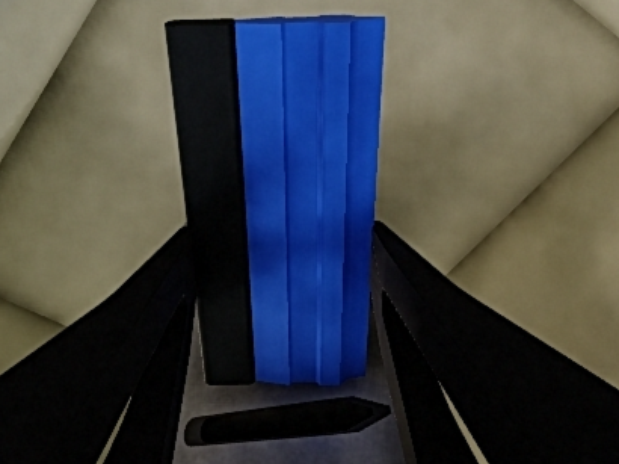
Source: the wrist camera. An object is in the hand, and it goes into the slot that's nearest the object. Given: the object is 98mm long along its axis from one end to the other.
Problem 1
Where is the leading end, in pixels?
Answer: (284, 375)

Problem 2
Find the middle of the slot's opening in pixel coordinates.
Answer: (285, 421)

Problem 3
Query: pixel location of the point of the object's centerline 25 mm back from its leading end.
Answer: (282, 304)

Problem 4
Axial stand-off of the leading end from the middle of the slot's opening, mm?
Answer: 4.0 mm

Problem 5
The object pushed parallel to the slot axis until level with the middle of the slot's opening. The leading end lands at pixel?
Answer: (286, 385)

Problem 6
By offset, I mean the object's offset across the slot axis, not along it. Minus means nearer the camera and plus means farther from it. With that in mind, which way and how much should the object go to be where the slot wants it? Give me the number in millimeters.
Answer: -8.1 mm

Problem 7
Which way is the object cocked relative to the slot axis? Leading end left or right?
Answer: Left

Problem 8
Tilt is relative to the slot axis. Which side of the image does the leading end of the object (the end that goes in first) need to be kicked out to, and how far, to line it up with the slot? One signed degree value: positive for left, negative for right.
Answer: -7.8°

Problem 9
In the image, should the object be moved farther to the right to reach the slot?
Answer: No
